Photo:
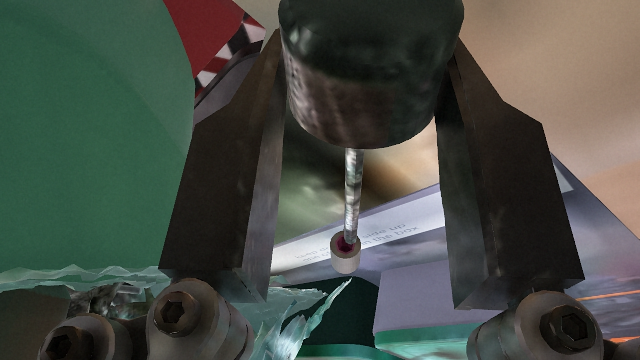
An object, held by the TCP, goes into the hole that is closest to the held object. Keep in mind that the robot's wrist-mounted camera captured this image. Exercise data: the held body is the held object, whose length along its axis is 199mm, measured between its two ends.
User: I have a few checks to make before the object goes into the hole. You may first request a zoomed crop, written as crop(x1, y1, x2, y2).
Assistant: crop(320, 190, 420, 290)
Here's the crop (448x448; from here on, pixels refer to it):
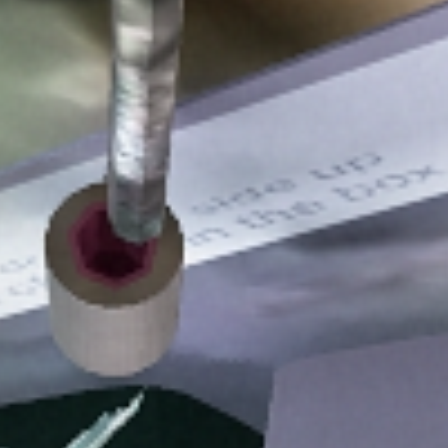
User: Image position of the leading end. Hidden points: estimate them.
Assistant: [136, 218]
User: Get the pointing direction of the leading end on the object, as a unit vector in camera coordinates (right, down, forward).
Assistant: [0.04, 0.56, 0.83]
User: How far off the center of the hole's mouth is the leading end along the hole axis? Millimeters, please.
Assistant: 11.0 mm
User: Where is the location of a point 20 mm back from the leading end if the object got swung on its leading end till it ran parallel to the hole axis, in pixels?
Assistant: [138, 134]
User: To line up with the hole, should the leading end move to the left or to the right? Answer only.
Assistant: left
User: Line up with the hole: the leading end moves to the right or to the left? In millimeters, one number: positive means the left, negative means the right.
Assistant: 2.5
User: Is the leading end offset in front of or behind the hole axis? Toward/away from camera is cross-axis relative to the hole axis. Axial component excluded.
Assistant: in front
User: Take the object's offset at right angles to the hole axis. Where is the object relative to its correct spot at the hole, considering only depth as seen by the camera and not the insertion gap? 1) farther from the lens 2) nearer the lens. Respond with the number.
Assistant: 2
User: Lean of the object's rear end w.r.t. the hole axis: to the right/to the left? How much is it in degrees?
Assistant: 1° right
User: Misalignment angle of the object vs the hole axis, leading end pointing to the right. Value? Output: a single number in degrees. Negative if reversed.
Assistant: -1
